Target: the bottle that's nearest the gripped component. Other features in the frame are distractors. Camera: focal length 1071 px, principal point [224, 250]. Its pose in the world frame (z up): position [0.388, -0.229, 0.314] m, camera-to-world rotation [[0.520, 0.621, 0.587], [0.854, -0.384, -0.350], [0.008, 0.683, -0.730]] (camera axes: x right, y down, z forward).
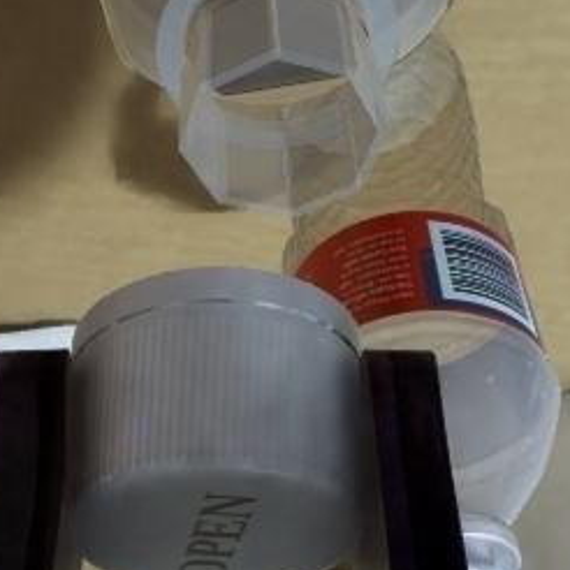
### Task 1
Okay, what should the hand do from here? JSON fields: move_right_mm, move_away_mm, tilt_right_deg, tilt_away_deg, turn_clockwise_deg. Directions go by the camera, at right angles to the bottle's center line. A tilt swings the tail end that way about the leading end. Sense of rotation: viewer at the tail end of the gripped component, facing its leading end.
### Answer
{"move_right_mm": 8.8, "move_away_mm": -7.3, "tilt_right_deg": 1, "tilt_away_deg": -9, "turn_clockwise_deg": 0}

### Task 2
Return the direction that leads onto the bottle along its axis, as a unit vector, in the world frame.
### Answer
[0.00, 0.00, -1.00]

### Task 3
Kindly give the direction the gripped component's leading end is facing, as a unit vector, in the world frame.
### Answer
[-0.13, 0.09, -0.99]

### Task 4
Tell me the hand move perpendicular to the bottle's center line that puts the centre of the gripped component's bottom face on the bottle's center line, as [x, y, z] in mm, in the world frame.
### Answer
[-2.3, 11.2, 0.0]

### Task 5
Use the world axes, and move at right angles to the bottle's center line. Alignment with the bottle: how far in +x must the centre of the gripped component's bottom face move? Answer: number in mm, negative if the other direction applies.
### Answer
-2.3

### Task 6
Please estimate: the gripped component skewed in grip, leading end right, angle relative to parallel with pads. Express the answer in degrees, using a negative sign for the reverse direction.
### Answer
0.4

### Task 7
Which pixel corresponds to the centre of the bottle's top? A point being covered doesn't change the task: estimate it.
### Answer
[284, 139]

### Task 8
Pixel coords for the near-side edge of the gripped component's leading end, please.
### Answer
[208, 265]

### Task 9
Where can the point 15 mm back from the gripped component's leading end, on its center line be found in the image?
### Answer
[216, 480]

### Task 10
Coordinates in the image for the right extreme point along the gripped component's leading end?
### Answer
[361, 348]

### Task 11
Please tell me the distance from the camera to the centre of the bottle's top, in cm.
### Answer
13.2 cm

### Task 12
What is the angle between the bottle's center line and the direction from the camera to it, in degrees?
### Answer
37.3

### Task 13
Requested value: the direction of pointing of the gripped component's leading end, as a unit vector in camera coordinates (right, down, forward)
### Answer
[0.00, -0.79, 0.61]

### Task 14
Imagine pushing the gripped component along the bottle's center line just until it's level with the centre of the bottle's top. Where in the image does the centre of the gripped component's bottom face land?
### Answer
[216, 188]

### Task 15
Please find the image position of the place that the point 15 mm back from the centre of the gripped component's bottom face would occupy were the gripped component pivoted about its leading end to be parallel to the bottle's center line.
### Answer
[217, 467]

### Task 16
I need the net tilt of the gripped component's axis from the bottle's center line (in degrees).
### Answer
9.2
